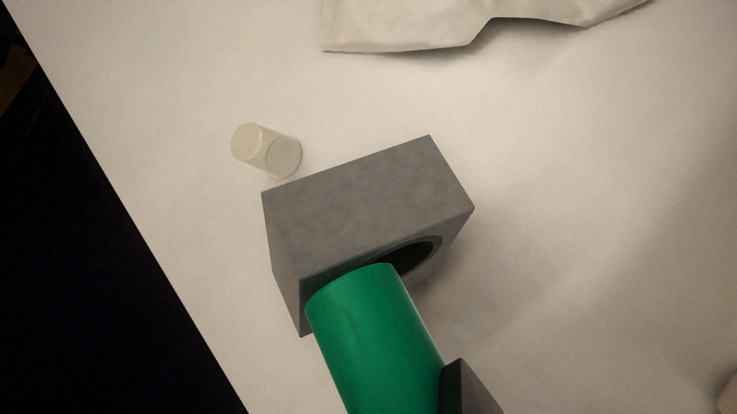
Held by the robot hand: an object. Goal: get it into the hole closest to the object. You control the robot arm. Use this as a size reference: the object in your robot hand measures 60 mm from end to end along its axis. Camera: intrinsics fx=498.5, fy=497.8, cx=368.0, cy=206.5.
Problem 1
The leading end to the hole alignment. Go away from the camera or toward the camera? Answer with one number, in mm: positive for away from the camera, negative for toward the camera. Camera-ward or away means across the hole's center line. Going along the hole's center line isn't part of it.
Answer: 23
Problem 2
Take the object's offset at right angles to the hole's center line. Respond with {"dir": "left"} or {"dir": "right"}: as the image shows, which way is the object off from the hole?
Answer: {"dir": "left"}
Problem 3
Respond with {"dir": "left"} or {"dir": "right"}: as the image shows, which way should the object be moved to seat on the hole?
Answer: {"dir": "right"}
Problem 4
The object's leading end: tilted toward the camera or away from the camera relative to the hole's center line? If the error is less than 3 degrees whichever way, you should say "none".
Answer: none
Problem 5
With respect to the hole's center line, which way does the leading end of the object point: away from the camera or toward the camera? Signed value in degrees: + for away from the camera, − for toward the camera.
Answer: 1
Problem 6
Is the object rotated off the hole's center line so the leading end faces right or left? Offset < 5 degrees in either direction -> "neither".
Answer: neither
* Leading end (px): (349, 287)
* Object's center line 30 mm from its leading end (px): (393, 379)
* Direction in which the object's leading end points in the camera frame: [-0.44, -0.81, 0.39]
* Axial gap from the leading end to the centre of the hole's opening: 6 mm
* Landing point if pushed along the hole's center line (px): (342, 272)
